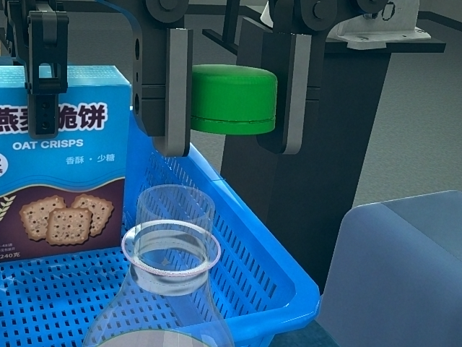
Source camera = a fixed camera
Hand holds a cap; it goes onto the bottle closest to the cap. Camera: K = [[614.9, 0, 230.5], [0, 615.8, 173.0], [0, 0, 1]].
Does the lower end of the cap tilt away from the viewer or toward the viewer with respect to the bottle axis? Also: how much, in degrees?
10° toward
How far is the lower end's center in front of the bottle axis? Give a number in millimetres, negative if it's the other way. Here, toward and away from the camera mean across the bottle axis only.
-8.0
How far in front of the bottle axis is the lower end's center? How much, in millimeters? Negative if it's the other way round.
-8.0
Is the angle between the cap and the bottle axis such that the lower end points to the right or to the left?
right
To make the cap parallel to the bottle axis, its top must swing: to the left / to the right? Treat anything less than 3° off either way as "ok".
right
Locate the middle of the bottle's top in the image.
(176, 202)
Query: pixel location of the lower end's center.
(226, 124)
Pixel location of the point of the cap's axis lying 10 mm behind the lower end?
(228, 92)
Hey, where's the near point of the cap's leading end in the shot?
(225, 134)
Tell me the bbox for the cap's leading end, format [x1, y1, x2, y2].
[177, 115, 274, 135]
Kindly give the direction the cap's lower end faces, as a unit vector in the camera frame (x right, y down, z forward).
[-0.07, 0.96, 0.27]
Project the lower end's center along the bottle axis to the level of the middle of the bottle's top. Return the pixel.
(216, 195)
